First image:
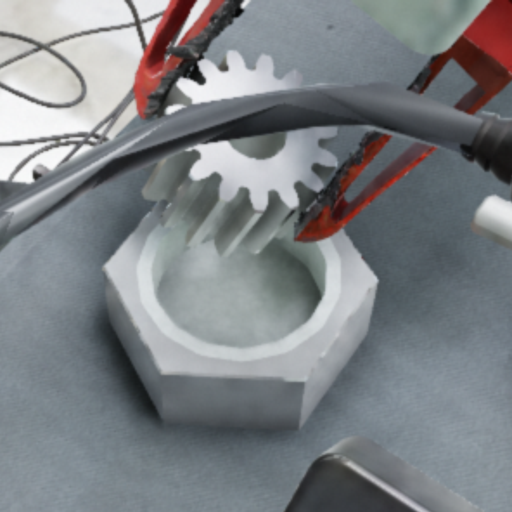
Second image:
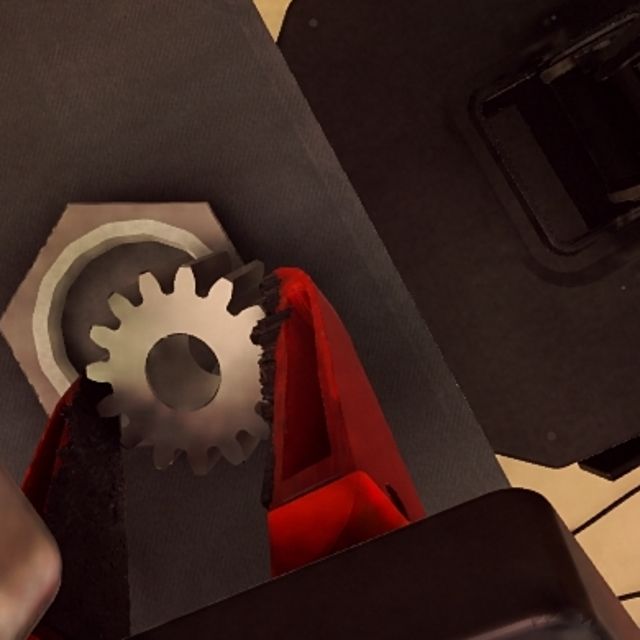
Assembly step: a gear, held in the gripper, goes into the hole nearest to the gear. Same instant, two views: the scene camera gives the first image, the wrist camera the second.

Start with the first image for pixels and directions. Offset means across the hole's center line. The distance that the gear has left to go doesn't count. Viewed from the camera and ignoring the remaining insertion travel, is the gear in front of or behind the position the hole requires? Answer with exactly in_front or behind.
behind
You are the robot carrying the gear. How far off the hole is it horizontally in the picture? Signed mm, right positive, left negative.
-5.2 mm
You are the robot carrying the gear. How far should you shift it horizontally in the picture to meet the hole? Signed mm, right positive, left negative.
+5.2 mm
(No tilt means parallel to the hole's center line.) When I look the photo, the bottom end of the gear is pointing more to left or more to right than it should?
left
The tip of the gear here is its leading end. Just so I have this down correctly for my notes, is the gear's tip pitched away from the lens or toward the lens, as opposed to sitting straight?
Away
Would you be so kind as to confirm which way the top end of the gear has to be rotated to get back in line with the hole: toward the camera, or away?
Away
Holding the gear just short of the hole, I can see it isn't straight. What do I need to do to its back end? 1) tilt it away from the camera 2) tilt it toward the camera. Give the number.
1
